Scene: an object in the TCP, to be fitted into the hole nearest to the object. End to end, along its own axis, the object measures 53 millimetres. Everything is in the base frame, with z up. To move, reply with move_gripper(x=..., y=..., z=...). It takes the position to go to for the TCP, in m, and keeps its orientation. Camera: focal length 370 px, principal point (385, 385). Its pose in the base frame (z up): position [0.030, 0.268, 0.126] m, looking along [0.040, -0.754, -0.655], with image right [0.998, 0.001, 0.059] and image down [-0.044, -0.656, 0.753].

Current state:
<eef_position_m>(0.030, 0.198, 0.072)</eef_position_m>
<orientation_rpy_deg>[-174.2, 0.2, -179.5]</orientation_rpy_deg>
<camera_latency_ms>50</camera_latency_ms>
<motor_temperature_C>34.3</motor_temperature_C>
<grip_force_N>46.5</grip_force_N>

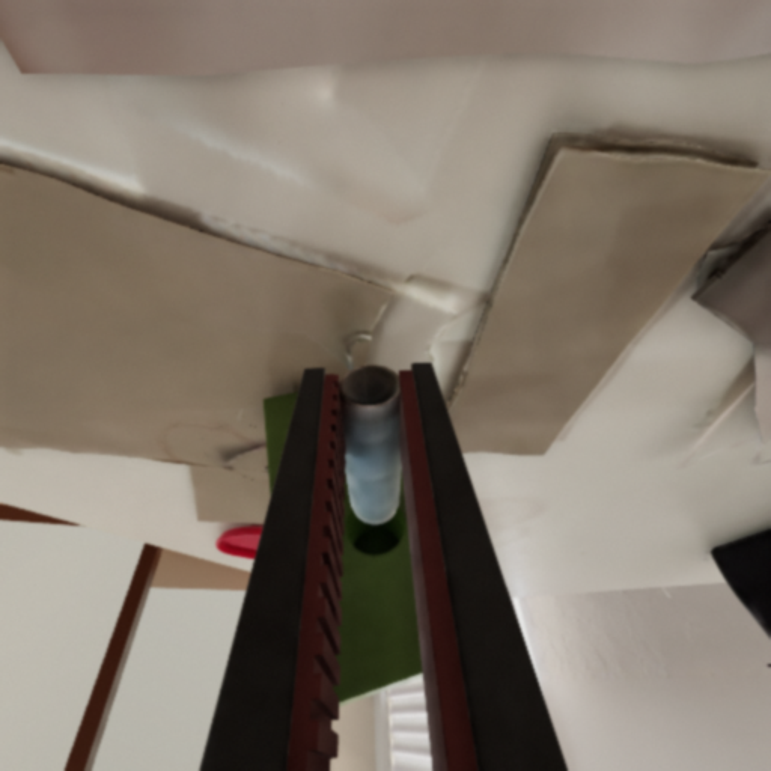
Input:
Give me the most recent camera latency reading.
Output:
50 ms
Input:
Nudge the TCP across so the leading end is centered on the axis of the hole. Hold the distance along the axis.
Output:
move_gripper(x=0.030, y=0.198, z=0.070)
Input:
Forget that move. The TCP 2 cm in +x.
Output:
move_gripper(x=0.050, y=0.198, z=0.072)
